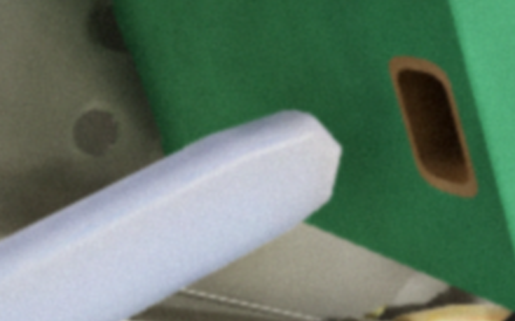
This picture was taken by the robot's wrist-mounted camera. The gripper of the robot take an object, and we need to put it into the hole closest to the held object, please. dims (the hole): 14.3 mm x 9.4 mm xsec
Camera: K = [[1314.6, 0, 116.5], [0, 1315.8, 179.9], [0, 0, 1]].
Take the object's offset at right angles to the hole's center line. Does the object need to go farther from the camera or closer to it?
Closer to the camera, by 8.3 mm.

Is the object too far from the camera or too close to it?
Too far from the camera, by 8.3 mm.

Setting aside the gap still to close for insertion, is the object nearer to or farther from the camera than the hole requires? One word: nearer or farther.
farther

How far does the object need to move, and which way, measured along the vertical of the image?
4.5 mm toward the bottom
